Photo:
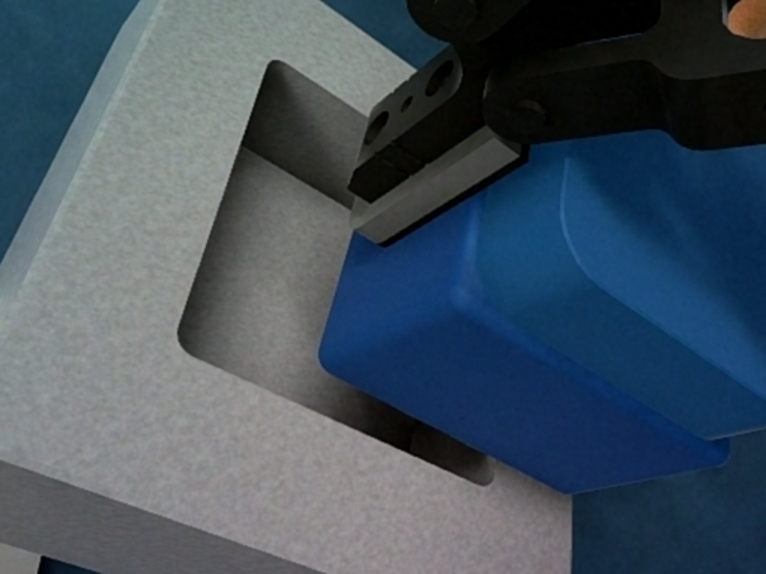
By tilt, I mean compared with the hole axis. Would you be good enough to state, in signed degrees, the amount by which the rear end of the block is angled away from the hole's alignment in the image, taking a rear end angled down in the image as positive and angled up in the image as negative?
+2°
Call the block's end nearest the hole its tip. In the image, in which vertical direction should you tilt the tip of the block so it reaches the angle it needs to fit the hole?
Down
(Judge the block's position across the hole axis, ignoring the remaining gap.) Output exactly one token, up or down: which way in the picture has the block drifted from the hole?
down
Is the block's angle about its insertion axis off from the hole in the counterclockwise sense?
No.
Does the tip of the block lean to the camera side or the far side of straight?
It leans to the far side, by 3°.
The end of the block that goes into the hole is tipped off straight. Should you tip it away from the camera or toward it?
toward
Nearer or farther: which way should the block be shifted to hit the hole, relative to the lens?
Nearer
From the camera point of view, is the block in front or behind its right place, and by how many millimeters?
Behind, 18.5 mm
